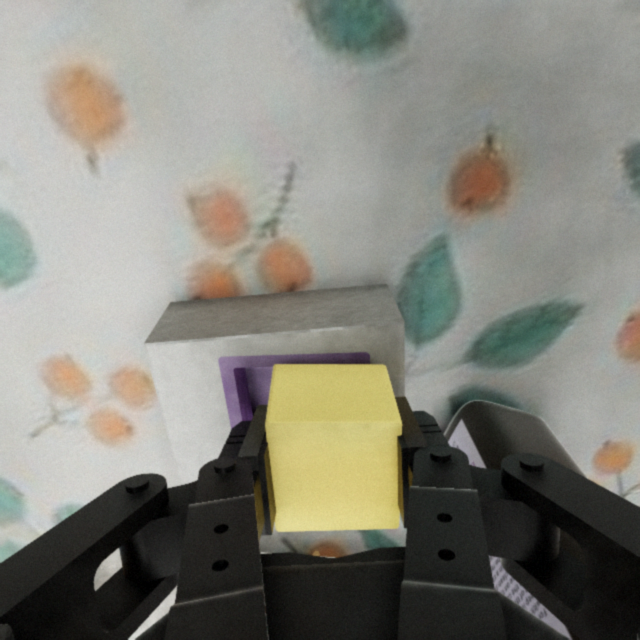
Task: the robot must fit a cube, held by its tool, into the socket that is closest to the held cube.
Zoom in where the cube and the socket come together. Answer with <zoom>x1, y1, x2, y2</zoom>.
<zoom>170, 250, 480, 560</zoom>
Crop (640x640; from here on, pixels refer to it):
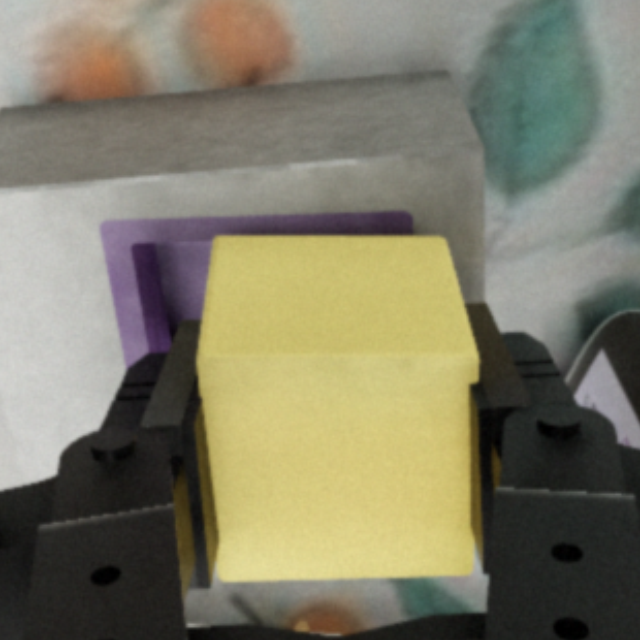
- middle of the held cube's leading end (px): [335, 335]
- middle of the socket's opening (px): [271, 344]
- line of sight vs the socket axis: 36 degrees
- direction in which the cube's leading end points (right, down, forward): [0.00, -0.35, 0.94]
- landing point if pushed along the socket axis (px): [334, 323]
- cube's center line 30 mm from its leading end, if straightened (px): [348, 468]

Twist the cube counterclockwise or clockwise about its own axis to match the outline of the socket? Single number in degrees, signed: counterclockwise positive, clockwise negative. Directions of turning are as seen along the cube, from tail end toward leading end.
+1

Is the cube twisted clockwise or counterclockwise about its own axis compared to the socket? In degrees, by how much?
clockwise, 1 degree

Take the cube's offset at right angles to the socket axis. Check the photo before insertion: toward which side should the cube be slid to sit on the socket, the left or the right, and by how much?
The left, 10.6 mm

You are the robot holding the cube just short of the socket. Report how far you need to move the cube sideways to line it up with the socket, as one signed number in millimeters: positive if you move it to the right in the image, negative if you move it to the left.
-10.6 mm

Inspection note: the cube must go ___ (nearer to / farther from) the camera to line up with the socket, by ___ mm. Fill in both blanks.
Farther from, 3.4 mm

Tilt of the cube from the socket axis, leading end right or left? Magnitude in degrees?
right, 2 degrees

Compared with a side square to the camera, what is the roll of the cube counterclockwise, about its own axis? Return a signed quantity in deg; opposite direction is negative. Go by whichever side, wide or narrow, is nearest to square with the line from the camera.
+1

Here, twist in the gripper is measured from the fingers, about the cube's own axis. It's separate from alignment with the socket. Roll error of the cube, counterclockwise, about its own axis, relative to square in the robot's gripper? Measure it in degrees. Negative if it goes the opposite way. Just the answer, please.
-1

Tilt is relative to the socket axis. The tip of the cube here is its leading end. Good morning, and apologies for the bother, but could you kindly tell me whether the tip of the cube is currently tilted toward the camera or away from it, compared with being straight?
Away

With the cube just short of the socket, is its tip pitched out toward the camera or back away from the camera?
Back away from the camera
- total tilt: 5 degrees
